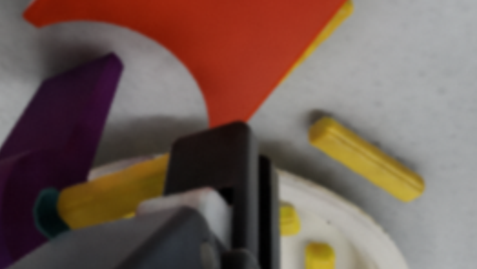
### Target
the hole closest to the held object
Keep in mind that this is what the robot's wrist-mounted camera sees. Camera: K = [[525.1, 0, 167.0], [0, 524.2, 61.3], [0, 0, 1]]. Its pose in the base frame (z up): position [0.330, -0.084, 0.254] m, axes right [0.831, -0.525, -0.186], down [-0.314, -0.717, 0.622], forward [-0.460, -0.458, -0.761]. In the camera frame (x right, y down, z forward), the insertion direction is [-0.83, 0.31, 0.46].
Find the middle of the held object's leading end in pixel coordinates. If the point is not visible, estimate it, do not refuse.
(67, 211)
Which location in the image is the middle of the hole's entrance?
(55, 215)
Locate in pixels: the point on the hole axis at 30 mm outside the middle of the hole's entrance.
(140, 195)
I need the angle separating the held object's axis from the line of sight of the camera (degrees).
56
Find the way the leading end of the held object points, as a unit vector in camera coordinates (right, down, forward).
[-0.88, 0.36, 0.31]
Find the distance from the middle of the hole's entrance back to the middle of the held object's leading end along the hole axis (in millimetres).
1.5
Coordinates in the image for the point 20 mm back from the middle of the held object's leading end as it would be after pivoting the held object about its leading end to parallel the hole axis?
(121, 198)
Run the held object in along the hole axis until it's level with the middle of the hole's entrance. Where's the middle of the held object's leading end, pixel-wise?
(63, 212)
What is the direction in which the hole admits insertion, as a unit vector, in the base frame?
[-1.00, 0.00, 0.00]
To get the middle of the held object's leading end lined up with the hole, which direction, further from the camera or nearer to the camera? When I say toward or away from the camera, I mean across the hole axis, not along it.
Nearer
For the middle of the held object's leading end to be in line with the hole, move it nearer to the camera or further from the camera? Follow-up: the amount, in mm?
3.5 mm nearer
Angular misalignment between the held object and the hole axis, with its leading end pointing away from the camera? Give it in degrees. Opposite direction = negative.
-8
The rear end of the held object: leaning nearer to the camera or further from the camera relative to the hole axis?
Further
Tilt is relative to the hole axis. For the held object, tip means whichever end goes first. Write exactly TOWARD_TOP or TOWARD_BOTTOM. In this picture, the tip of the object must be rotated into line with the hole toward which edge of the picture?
TOWARD_TOP
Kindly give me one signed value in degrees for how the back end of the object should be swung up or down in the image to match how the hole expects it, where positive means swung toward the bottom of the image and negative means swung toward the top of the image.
+4°
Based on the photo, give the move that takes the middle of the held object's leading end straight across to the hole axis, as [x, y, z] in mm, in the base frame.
[0.0, 2.3, 2.7]
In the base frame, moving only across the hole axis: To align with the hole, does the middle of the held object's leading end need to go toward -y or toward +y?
+y
